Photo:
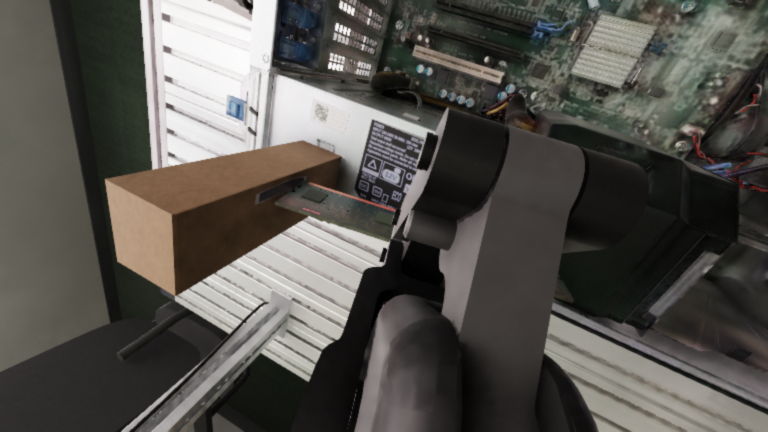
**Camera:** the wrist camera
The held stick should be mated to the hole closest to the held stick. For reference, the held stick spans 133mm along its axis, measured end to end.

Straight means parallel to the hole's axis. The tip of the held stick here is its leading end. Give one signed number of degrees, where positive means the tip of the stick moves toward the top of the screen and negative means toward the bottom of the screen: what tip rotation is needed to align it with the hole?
6
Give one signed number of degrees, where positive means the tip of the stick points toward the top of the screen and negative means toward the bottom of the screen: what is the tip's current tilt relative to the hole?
-6
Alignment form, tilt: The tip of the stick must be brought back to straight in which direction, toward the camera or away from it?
The tip must be brought back 8° away from the camera.
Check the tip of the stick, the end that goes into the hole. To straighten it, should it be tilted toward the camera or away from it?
Away from it
